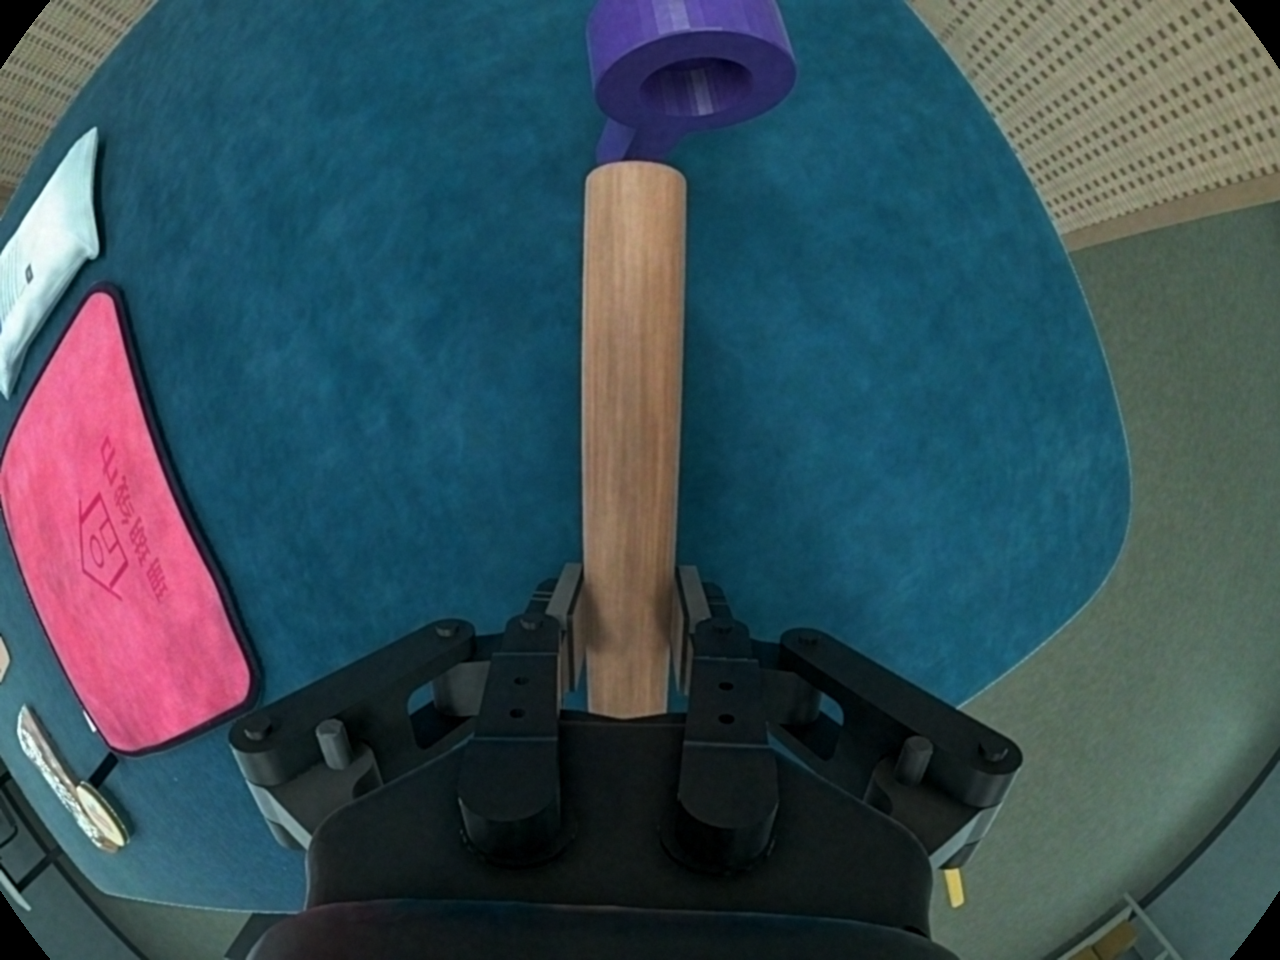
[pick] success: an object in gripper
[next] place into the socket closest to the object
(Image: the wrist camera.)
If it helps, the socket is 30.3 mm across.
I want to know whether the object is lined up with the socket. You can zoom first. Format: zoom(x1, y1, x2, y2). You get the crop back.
zoom(300, 0, 950, 650)
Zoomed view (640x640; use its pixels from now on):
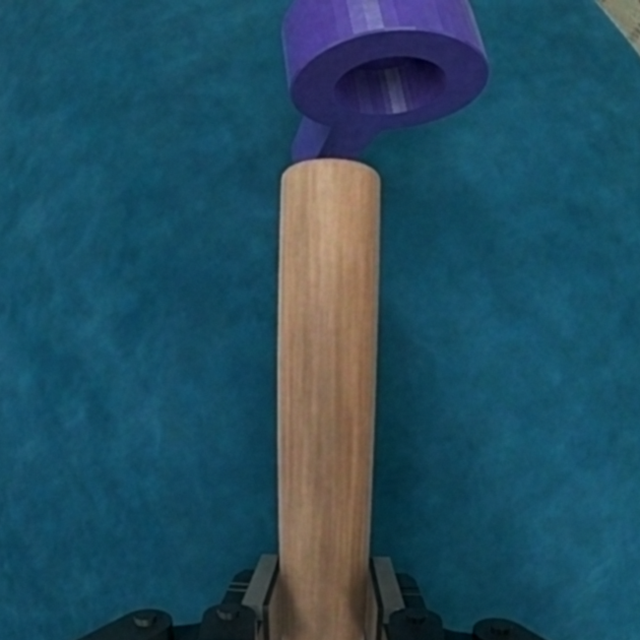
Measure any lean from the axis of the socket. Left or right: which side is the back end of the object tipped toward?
Left
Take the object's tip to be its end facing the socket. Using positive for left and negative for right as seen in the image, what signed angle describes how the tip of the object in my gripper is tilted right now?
-9°
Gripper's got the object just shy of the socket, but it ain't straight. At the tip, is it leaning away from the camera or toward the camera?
Toward
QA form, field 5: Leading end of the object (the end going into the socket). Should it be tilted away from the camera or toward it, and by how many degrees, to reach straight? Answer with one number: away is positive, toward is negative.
5°
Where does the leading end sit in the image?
[331, 171]
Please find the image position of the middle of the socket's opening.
[390, 87]
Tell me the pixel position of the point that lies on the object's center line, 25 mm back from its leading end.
[329, 264]
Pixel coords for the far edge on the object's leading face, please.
[336, 183]
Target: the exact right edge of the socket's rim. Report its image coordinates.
[447, 82]
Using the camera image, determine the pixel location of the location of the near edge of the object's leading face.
[324, 156]
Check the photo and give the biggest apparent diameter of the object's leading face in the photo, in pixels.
95
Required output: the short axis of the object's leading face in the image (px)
28
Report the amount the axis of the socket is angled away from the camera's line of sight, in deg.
58
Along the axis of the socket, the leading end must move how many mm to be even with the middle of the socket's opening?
23.5 mm
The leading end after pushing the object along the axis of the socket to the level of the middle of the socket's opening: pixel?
[320, 97]
